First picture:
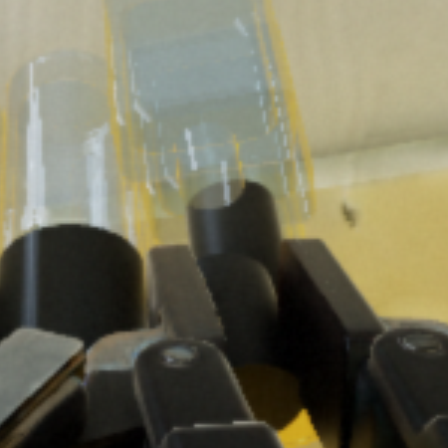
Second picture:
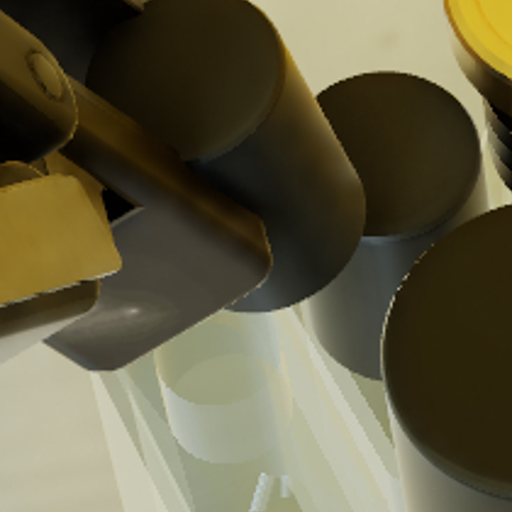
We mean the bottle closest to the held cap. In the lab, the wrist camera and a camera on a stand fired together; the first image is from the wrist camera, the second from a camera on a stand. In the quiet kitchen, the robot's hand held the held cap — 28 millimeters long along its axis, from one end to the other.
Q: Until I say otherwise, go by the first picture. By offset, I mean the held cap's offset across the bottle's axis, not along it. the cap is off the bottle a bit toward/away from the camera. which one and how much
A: away, 7 mm
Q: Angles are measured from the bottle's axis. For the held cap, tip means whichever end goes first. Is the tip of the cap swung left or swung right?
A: It's swung left.
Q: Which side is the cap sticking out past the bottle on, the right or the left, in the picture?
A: left
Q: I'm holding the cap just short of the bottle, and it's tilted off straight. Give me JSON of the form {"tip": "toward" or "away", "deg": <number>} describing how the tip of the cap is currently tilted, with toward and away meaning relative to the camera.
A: {"tip": "away", "deg": 10.0}
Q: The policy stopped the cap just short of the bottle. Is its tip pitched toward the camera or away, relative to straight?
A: Its tip is pitched away from the camera.
